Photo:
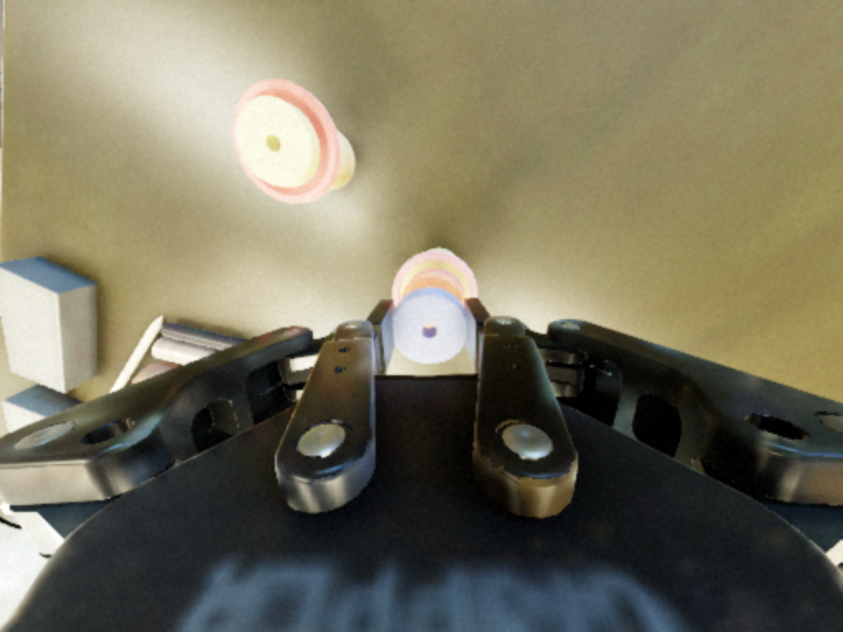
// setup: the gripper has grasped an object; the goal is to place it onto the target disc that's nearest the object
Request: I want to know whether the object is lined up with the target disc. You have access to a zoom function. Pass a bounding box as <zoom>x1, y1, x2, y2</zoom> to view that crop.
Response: <zoom>340, 230, 510, 400</zoom>
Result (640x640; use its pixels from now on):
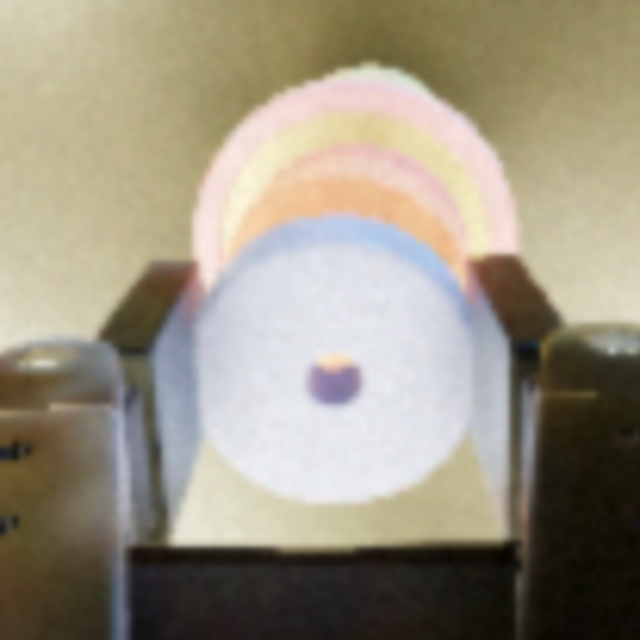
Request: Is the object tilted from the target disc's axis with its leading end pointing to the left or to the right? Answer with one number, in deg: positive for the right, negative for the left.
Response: -3
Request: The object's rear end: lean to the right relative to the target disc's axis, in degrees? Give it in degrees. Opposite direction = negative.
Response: +3
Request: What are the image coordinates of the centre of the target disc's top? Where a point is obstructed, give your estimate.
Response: (344, 297)
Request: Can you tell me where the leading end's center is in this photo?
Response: (334, 343)
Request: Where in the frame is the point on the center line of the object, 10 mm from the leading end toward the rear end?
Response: (335, 378)
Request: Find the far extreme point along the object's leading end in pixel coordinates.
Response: (319, 462)
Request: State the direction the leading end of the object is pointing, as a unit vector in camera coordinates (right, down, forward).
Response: [0.02, -0.40, 0.91]
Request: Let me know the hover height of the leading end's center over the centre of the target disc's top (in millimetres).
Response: 16 mm
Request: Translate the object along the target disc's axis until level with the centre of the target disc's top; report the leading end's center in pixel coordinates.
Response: (341, 297)
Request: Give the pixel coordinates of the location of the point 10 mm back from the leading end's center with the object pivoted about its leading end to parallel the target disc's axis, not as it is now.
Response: (330, 379)
